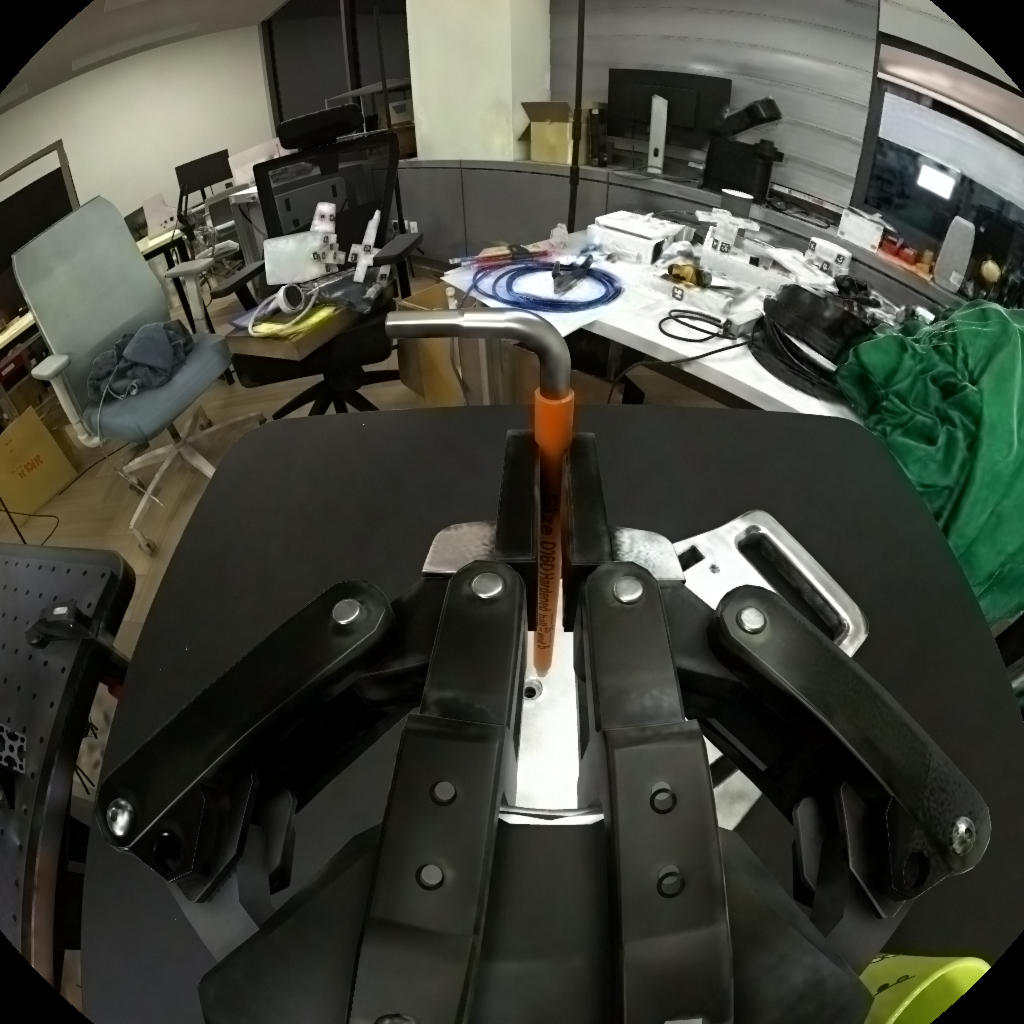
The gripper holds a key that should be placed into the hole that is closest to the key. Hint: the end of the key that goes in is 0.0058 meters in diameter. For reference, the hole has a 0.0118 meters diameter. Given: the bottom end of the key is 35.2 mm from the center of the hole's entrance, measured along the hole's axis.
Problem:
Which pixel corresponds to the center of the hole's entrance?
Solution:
(530, 688)
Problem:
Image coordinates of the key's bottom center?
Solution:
(541, 673)
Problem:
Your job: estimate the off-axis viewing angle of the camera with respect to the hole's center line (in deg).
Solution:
19 deg
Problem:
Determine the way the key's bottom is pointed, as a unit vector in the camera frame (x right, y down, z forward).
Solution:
[0.04, 0.66, 0.75]
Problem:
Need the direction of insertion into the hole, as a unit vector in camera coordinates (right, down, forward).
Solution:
[0.02, 0.66, 0.75]
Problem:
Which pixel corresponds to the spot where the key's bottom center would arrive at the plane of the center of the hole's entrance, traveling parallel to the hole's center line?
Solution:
(539, 697)
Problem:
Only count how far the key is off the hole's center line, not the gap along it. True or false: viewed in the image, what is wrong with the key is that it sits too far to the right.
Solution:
True
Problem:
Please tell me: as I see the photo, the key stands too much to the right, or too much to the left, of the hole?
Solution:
Too much to the right
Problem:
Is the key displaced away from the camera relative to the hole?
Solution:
No
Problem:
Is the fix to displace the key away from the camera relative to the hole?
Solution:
Yes
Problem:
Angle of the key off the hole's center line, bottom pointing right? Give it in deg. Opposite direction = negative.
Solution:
1
